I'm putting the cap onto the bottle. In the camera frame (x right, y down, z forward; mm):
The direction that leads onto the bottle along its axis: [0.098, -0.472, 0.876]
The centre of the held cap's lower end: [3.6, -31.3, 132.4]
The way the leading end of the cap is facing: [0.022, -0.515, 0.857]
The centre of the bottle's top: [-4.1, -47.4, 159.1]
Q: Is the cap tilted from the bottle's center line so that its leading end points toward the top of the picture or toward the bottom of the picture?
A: Up
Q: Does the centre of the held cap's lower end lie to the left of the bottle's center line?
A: No
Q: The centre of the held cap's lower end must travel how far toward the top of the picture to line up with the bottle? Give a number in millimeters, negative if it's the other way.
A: 1.5
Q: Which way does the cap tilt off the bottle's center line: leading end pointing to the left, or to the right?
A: Left
